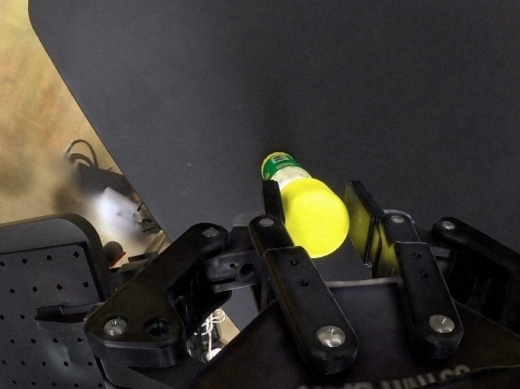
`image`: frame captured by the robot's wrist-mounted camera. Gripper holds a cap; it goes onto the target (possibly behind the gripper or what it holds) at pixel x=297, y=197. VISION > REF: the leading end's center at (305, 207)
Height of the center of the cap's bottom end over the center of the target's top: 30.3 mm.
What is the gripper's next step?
Shift the cap 1.8 mm down in the image. Then guide it straight on.
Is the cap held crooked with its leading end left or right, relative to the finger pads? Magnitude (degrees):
Left, 1 deg
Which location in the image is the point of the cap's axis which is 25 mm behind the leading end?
(314, 223)
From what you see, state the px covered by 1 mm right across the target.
1.7
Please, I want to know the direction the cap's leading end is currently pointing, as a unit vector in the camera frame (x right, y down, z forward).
[0.01, -0.17, 0.98]
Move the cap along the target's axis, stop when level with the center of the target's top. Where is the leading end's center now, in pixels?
(296, 194)
